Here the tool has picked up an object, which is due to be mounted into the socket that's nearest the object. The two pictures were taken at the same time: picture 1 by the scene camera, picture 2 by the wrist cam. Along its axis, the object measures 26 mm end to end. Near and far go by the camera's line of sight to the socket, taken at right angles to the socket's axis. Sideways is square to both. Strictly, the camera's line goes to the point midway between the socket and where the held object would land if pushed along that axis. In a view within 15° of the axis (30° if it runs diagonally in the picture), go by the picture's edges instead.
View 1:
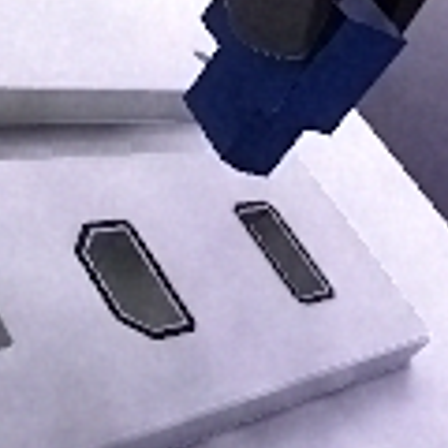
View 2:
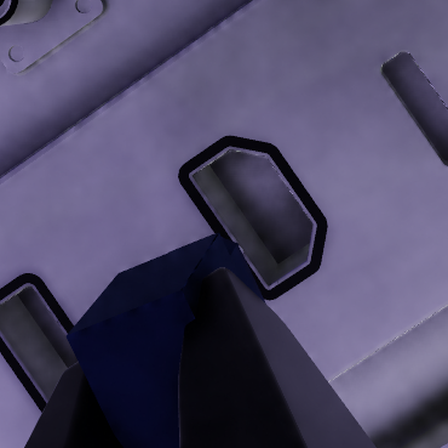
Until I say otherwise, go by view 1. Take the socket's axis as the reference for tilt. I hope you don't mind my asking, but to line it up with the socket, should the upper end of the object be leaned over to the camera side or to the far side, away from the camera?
Camera side

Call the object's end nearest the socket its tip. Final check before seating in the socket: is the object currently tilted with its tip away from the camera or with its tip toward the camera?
It is tilted with its tip 6° toward the camera.

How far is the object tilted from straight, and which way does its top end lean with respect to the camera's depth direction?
6 degrees, top end away from the camera

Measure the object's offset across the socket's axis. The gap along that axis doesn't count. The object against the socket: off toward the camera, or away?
away

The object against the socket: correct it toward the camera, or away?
toward the camera
